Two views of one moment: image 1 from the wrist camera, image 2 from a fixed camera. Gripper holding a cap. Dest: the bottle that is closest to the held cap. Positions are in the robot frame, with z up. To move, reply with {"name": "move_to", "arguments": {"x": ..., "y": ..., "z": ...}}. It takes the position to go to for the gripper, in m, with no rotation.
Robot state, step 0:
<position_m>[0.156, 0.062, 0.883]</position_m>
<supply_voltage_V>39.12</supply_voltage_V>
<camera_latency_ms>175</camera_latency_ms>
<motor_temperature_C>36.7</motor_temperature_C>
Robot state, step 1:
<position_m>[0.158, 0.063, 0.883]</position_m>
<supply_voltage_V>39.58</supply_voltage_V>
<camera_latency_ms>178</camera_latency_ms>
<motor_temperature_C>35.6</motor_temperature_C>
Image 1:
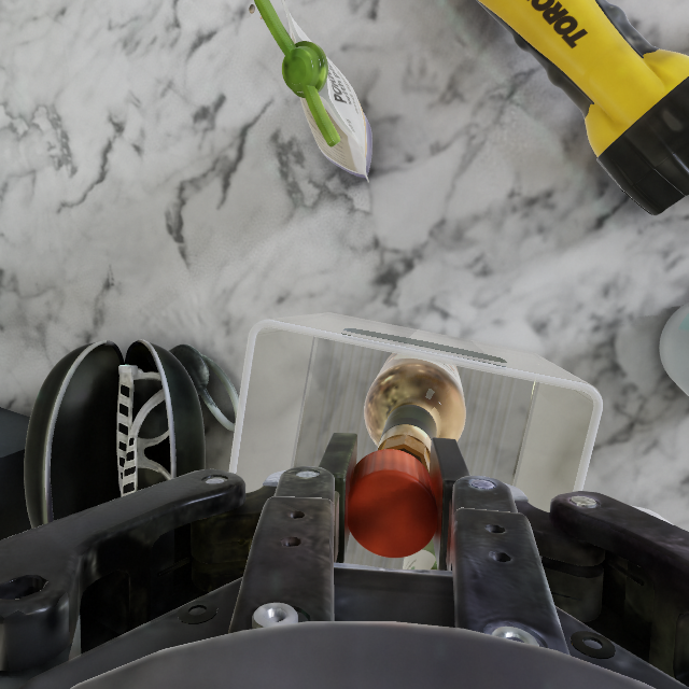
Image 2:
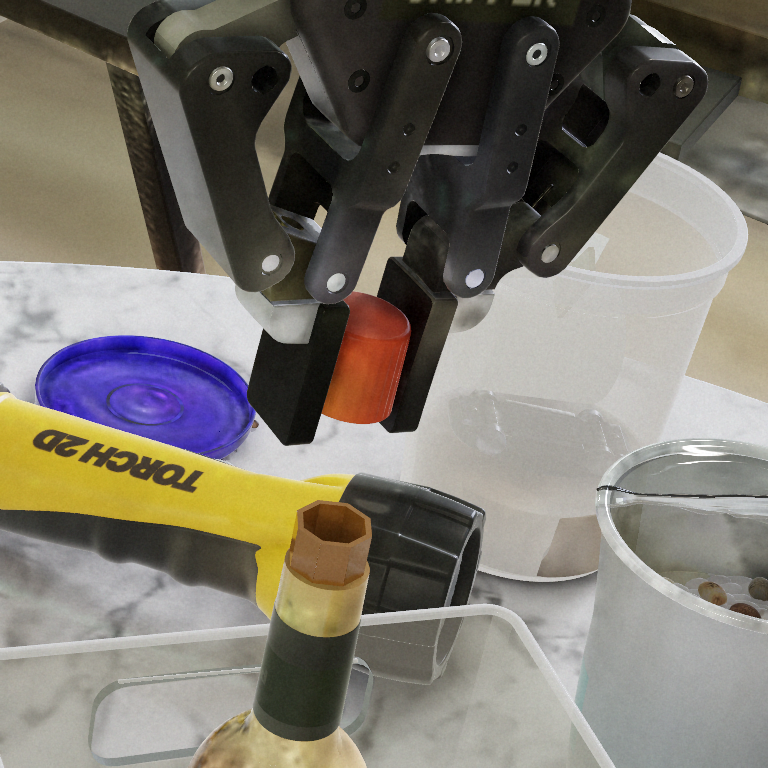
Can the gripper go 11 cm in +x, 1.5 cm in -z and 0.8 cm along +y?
{"name": "move_to", "arguments": {"x": 0.268, "y": 0.071, "z": 0.868}}

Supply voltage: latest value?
39.58 V

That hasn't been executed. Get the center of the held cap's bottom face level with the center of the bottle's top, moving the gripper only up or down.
{"name": "move_to", "arguments": {"x": 0.158, "y": 0.063, "z": 0.851}}

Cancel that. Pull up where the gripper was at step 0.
[0.156, 0.062, 0.883]
